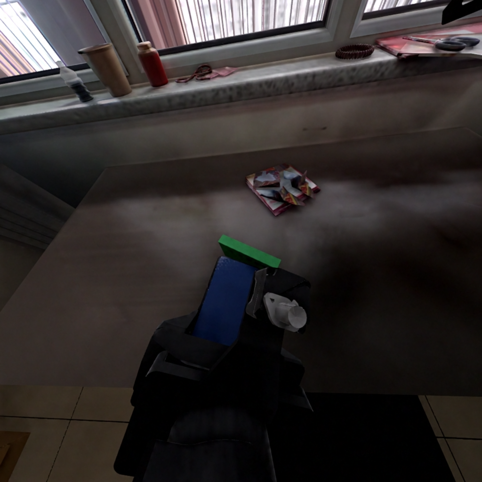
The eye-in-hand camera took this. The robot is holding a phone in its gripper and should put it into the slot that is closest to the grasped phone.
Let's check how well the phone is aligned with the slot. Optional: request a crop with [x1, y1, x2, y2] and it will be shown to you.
[150, 180, 310, 340]
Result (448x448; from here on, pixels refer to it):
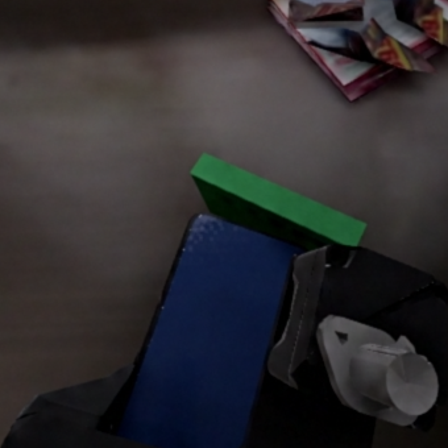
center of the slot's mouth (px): (268, 220)
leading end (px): (254, 229)
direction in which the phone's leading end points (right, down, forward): [0.24, -0.81, 0.54]
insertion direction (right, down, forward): [0.48, -0.79, 0.38]
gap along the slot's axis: 11.8 mm
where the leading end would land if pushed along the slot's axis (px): (264, 213)

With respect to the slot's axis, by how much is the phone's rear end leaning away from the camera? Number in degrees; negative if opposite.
-9.8

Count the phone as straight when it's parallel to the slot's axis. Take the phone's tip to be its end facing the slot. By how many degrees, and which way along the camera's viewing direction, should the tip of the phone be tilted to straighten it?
9.8° toward the camera

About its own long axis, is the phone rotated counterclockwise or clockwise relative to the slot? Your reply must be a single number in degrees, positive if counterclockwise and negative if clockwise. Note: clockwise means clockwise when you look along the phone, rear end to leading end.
-20.2

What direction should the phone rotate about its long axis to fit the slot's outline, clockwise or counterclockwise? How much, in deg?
counterclockwise, 20.2 deg

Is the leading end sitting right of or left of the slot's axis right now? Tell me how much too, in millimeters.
left, 4.4 mm

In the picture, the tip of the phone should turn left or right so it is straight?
right

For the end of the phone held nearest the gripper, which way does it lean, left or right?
right

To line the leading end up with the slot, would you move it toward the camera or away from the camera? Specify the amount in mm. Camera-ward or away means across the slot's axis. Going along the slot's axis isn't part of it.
Hard to tell from this view: somewhere between 1.0 mm toward and 11.0 mm away. I'd look again from closer, or from another side.
